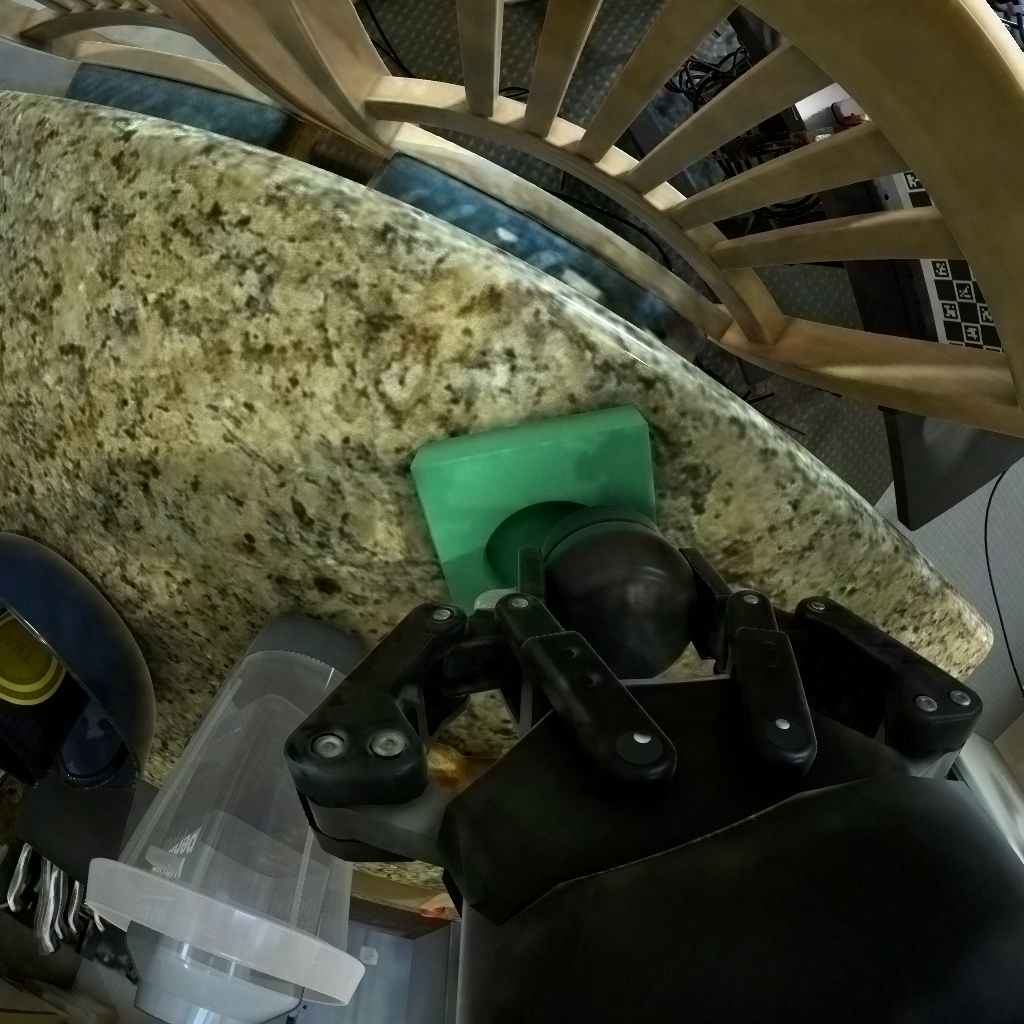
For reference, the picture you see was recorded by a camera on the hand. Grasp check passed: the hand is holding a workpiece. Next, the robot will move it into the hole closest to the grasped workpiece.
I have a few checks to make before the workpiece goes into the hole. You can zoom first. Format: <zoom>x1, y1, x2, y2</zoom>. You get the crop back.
<zoom>360, 320, 810, 770</zoom>
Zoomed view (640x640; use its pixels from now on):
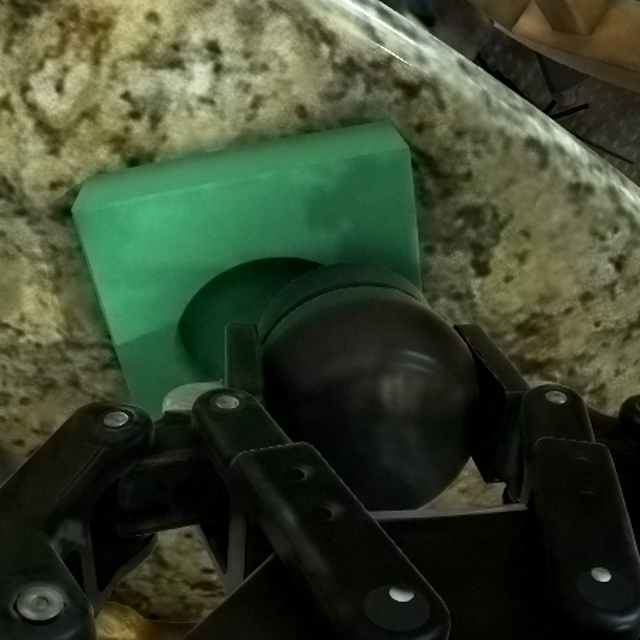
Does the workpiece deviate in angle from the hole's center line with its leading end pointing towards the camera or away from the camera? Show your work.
If it were straight, the workpiece would be seen about 35° from end-on
It's seen about 30° from end-on
Its rear end leans 35 - 30 = 5° towards the camera, so its leading end points away from the camera
Answer: Away
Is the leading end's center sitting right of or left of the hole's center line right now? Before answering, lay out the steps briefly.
Leading end at (345, 348), hole at (278, 350)
Gap along the axis ≈ 4.4 mm
Pushed straight in, it lands at (343, 339)
Its miss has a component of 66.3 px right
Scale that way ≈ 3.89 px/mm
Offset = 66.3 / 3.89 = 17.0 mm
Answer: Right
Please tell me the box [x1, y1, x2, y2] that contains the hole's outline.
[174, 257, 379, 429]
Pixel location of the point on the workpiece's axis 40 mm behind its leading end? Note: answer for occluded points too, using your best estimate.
(374, 442)
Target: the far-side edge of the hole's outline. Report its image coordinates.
(295, 428)
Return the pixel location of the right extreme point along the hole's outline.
(380, 330)
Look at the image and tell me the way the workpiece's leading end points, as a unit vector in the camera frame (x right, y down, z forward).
[0.01, -0.39, 0.92]
